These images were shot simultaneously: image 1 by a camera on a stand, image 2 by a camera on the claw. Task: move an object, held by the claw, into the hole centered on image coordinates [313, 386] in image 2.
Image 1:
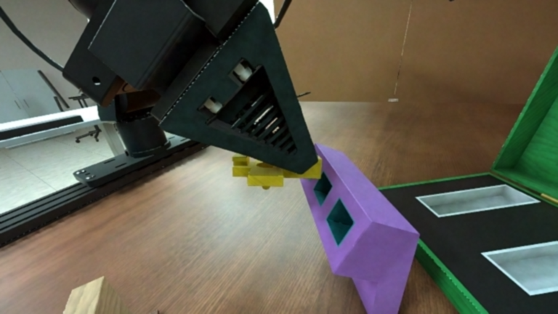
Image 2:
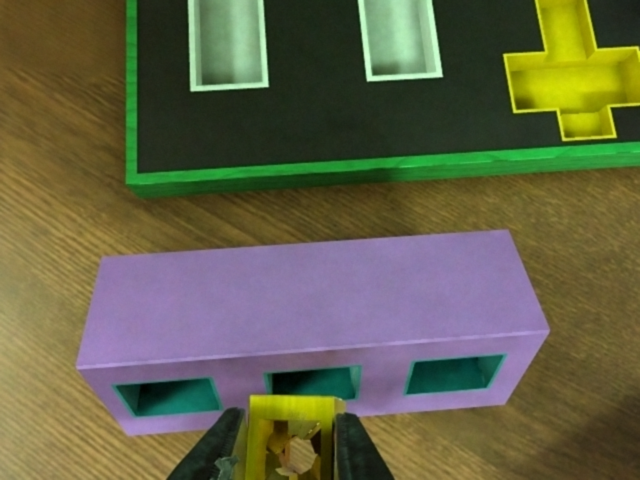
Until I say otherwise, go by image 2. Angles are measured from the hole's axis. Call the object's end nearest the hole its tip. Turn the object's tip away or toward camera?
away
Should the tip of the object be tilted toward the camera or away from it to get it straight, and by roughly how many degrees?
Away from the camera, 21°
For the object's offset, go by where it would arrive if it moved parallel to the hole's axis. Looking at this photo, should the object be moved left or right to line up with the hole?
It should be moved right.
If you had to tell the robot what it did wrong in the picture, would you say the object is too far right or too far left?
I'd say it's too far left.
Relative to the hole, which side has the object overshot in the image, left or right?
Left
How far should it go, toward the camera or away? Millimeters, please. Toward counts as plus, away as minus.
-13.6 mm
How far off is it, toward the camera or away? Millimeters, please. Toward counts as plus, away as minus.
+13.6 mm
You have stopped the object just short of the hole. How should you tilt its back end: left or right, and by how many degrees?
Right, 6°
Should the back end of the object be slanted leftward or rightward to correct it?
It should be slanted rightward.
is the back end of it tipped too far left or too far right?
left
